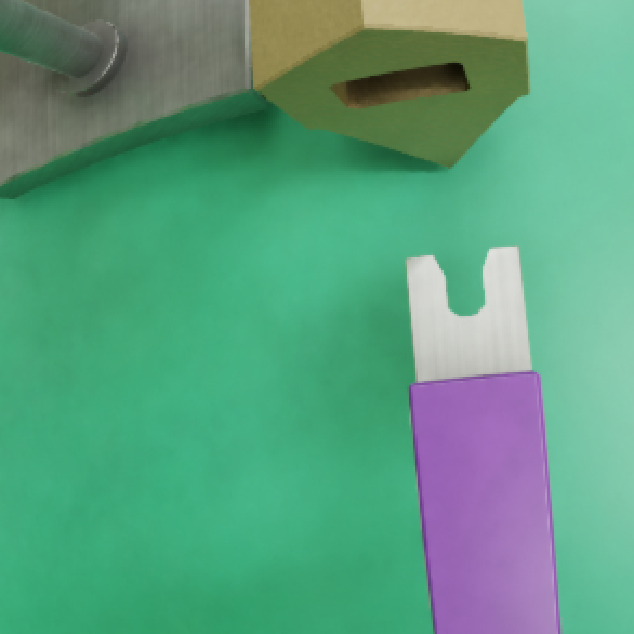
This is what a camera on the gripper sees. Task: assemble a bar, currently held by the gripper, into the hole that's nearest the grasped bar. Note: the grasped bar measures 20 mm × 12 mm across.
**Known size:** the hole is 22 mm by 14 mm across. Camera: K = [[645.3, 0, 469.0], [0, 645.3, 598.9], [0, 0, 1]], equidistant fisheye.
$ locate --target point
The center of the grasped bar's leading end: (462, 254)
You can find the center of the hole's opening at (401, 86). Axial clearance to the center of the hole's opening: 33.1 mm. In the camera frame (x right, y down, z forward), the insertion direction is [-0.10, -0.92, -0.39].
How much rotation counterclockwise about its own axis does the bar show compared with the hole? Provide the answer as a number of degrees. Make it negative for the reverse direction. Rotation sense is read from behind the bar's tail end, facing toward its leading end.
-3

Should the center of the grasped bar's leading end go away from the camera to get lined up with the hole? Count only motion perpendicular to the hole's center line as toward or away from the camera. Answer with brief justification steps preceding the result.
Leading end at (462, 254), hole at (401, 86)
Gap along the axis ≈ 33.1 mm
Pushed straight in, it lands at (441, 71)
Its miss has a component of 10.8 px toward the camera
Scale that way ≈ 2.18 px/mm
Offset = 10.8 / 2.18 = 5.0 mm
Answer: Yes

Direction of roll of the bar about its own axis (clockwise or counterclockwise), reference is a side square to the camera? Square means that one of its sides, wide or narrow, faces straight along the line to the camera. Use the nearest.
Counterclockwise

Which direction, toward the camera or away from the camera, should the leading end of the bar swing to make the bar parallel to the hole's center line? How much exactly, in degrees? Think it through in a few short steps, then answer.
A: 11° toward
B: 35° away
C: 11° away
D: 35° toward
If it were straight, the bar would be seen about 82° from end-on
It's seen about 71° from end-on
Its tail end leans 82 - 71 = 11° toward the camera, so its leading end points away from the camera
Answer: A
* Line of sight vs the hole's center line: 67°
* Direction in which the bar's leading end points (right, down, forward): [-0.10, -0.97, -0.20]
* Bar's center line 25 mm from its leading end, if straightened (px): (477, 404)
